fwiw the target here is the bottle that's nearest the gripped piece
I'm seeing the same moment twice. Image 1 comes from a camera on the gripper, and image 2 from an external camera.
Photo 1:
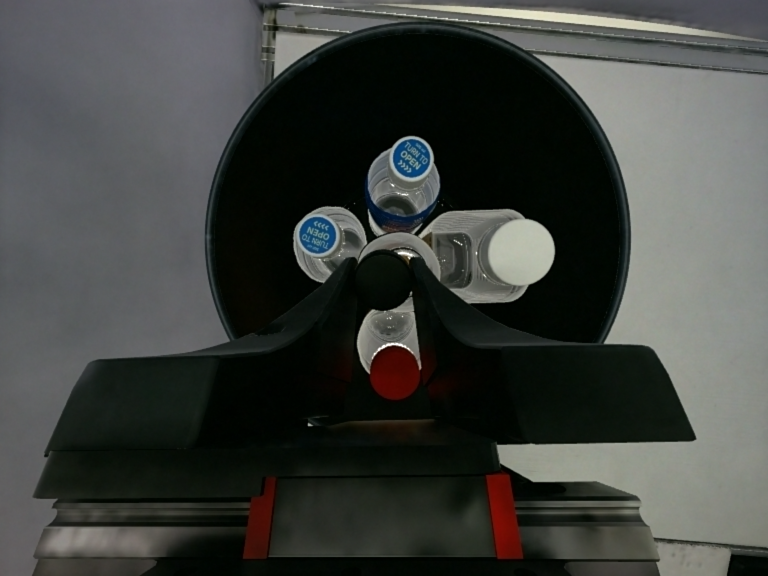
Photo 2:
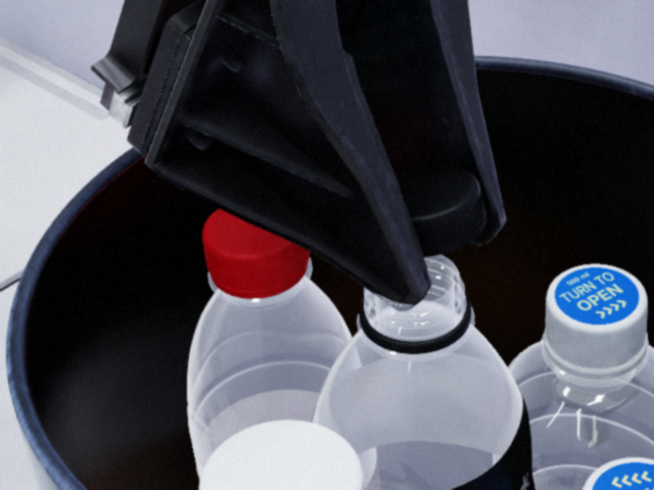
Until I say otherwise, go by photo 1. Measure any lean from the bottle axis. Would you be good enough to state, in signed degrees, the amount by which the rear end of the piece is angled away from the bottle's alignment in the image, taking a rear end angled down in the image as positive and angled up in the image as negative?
+11°

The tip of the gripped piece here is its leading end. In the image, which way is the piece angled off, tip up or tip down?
Tip up

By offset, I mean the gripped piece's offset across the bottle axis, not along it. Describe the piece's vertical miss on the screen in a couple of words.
Too far down

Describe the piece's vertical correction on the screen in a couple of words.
Move it up

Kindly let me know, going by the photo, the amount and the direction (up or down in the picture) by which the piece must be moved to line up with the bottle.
Up, 2 mm

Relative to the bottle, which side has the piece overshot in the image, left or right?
Left

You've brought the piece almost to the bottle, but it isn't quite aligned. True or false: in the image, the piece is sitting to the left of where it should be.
True
